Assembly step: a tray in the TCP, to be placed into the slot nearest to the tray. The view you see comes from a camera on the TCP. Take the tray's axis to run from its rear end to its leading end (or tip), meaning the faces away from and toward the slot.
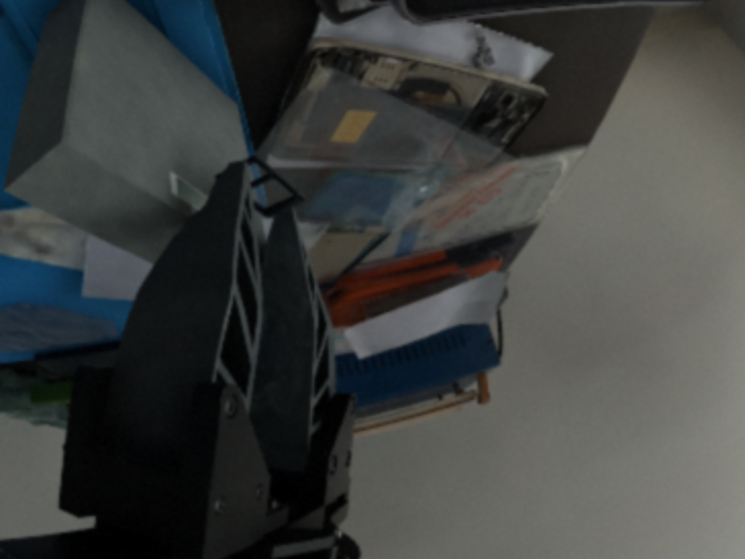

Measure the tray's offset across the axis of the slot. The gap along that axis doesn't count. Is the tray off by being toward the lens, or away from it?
Away from the lens, 7.5 mm.

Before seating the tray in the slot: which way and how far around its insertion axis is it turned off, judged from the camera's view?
counterclockwise 4°
